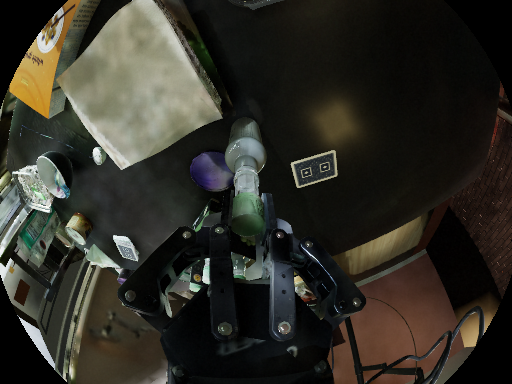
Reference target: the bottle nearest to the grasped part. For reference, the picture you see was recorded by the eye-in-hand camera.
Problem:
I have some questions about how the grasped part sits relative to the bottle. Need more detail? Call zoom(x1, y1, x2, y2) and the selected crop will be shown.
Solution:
zoom(200, 160, 300, 260)
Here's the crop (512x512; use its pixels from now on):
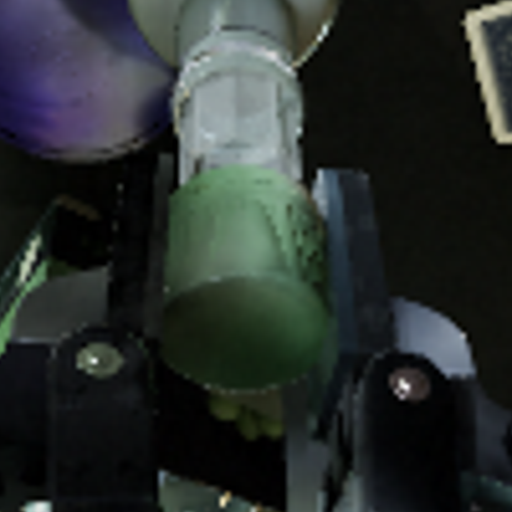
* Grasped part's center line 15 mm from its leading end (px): [242, 298]
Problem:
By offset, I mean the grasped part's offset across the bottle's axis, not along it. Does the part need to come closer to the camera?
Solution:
No.
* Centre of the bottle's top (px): [239, 181]
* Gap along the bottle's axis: 15.3 mm
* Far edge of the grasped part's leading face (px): [243, 283]
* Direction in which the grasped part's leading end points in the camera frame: [-0.05, -0.63, 0.78]
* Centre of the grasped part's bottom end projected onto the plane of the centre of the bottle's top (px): [239, 164]
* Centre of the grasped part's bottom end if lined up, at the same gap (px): [241, 244]
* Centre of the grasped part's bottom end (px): [241, 227]
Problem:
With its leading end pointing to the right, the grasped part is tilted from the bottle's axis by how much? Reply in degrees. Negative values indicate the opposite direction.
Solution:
0.5
